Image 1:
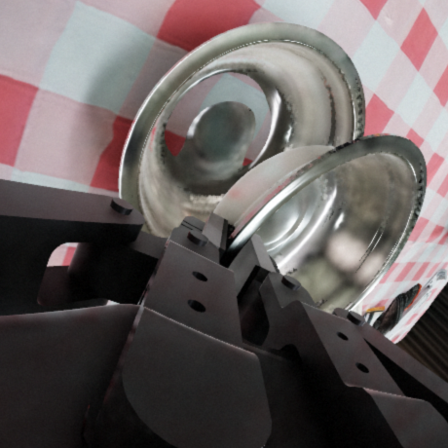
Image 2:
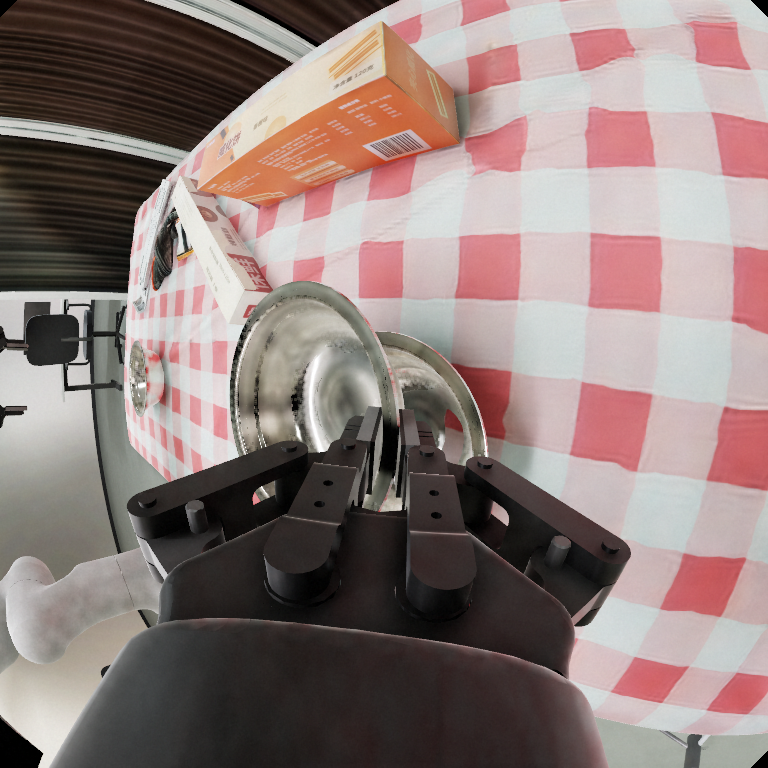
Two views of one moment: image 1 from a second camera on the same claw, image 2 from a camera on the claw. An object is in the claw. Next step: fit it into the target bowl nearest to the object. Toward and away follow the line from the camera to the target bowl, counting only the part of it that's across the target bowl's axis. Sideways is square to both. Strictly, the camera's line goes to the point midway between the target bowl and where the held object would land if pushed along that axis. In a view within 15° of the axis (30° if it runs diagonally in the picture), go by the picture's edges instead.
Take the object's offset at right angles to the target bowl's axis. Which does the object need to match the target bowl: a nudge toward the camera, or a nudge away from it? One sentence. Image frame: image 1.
It needs a nudge toward the camera.
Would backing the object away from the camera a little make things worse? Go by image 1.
Yes
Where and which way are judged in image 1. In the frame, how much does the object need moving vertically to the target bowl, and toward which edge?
13 mm, toward the top edge
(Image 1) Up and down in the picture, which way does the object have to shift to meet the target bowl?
Up
